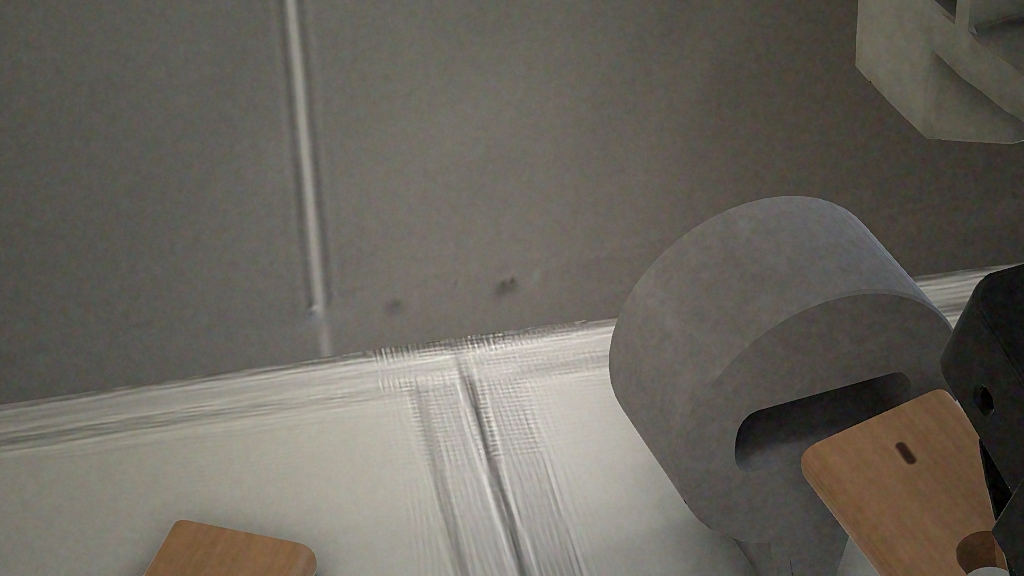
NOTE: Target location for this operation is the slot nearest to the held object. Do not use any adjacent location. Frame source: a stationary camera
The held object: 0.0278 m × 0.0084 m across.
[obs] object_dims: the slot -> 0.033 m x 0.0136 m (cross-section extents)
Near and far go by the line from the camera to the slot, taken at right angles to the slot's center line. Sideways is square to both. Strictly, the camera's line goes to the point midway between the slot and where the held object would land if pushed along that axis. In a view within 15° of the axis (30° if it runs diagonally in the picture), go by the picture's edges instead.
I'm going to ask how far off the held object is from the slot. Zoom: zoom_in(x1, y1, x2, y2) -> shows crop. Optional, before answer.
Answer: zoom_in(594, 146, 1024, 576)
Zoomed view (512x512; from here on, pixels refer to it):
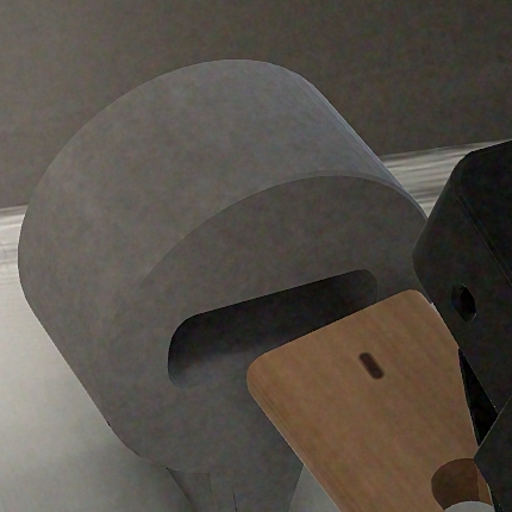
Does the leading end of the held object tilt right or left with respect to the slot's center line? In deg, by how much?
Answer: 1 degree left
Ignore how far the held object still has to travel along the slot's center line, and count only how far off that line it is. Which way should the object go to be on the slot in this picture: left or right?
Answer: left
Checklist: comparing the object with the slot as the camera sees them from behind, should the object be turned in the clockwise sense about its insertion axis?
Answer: Yes
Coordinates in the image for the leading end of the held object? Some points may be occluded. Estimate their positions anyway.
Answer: (336, 343)
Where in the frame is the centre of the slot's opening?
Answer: (273, 328)
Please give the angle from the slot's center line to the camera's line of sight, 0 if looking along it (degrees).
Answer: 50
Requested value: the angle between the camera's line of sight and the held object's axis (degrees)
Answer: 50
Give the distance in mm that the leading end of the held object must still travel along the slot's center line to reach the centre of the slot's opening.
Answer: 9 mm
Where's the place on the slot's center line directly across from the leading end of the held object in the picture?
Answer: (302, 366)
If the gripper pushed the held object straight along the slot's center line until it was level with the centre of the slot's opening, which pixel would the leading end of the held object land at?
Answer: (306, 306)
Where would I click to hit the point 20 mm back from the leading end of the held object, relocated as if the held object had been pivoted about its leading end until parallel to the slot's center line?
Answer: (409, 435)
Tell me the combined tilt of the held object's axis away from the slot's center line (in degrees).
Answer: 1
